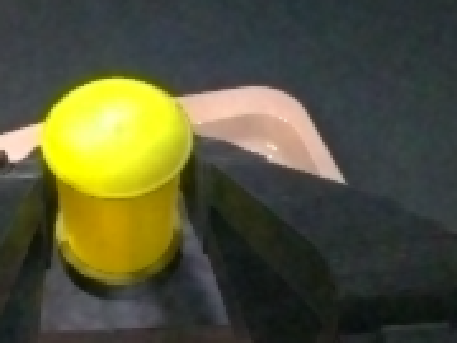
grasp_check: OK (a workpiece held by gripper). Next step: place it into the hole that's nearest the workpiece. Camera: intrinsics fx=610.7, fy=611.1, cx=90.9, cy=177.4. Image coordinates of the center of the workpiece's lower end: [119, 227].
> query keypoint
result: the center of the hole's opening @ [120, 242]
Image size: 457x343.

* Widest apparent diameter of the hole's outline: 126 px
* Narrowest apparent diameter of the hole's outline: 109 px
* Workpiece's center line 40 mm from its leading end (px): [116, 137]
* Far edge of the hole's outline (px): [111, 191]
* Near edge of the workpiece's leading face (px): [129, 284]
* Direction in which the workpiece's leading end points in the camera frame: [0.05, 0.57, 0.82]
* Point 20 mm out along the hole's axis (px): [113, 202]
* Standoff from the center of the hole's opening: 4 mm
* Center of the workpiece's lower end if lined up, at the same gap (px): [119, 234]
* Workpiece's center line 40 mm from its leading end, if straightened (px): [102, 134]
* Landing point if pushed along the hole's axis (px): [120, 236]
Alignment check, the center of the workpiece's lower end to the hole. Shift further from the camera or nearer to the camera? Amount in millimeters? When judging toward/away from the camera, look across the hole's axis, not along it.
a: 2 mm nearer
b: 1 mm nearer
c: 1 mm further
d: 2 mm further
a
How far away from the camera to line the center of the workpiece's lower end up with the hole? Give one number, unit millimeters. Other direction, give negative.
-2
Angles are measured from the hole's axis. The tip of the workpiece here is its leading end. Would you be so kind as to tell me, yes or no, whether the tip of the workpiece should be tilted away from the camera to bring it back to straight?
No
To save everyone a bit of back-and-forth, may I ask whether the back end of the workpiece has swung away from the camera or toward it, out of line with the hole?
Toward
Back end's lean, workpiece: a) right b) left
a
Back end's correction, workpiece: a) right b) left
b
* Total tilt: 5 degrees
